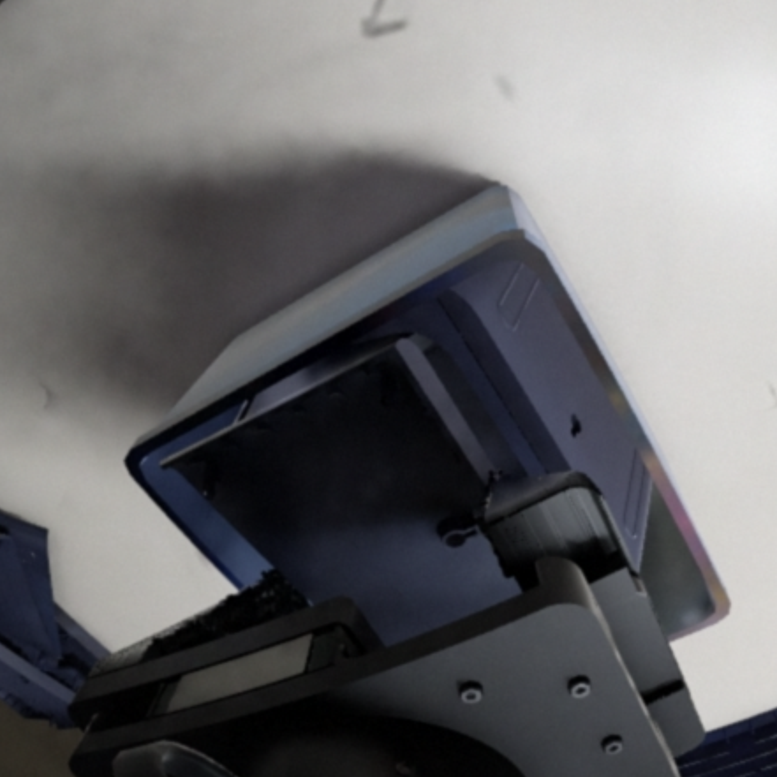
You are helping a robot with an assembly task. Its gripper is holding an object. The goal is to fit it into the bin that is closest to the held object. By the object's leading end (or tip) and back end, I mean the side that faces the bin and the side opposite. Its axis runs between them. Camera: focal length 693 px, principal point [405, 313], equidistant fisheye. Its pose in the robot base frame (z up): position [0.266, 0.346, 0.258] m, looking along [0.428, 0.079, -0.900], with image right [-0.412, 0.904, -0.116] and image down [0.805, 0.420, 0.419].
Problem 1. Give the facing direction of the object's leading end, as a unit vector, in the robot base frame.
[0.04, -0.23, -0.97]
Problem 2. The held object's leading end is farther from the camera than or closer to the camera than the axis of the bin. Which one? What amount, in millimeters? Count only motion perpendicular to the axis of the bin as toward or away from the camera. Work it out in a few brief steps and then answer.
Leading end at [400, 545], bin at [441, 555]
Gap along the axis ≈ 15.4 mm
Pushed straight in, it lands at [406, 512]
Its miss has a component of 38.0 px closer to the camera
Scale that way ≈ 2.19 px/mm
Offset = 38.0 / 2.19 = 17.4 mm
So: 17.4 mm closer
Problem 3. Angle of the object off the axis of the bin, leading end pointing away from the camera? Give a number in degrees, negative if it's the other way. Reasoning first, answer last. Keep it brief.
If it were straight, the object would be seen about 45° from end-on
It's seen about 48° from end-on
Its back end leans 48 - 45 = 3° farther from the camera, so its leading end points closer to the camera
So: -3
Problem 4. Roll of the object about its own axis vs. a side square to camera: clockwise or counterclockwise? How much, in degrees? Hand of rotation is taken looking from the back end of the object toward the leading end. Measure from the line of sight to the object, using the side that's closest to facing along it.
22° counterclockwise
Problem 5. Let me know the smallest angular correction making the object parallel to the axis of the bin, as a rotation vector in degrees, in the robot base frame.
[13, 2, 0]
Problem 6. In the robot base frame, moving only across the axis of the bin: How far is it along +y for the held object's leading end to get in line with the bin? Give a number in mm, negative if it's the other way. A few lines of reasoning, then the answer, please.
Move right ≈ 13.3 mm, along [-0.34, 0.94, 0.00]
Move farther from the camera ≈ 17.3 mm, along [0.94, 0.34, 0.00]
y: 13.3 × 0.94 + 17.3 × 0.34 = 18.4 mm
So: 18.4
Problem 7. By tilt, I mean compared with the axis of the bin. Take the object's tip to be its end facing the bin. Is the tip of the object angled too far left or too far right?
Too far left
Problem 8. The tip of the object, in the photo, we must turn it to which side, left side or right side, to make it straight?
right
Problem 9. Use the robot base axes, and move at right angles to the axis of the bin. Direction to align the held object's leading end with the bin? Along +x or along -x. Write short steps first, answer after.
Move right ≈ 13.3 mm, along [-0.34, 0.94, 0.00]
Move farther from the camera ≈ 17.3 mm, along [0.94, 0.34, 0.00]
x: 13.3 × -0.34 + 17.3 × 0.94 = 11.7 mm
So: +x
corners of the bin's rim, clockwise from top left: [131, 460], [522, 246], [723, 612], [392, 718]
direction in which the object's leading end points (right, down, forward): [-0.11, -0.47, 0.87]
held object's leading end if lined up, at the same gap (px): [437, 588]
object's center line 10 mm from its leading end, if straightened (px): [396, 568]
